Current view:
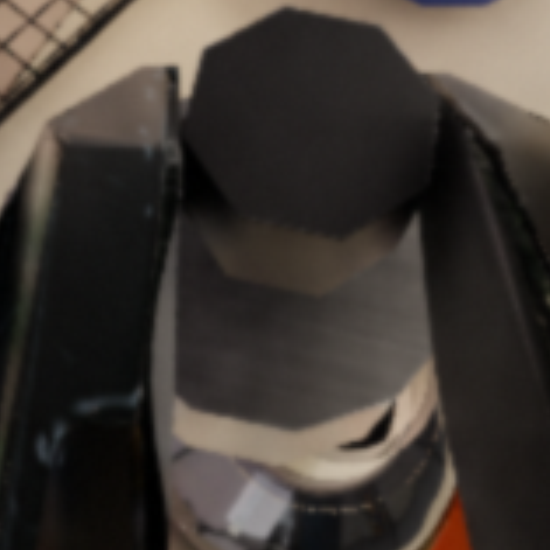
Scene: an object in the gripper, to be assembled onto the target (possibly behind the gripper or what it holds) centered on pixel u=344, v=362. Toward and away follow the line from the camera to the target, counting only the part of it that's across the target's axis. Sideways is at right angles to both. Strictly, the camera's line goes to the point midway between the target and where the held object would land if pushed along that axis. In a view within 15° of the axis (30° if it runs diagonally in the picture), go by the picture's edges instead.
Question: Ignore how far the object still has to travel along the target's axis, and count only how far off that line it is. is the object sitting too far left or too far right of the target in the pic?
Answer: too far left
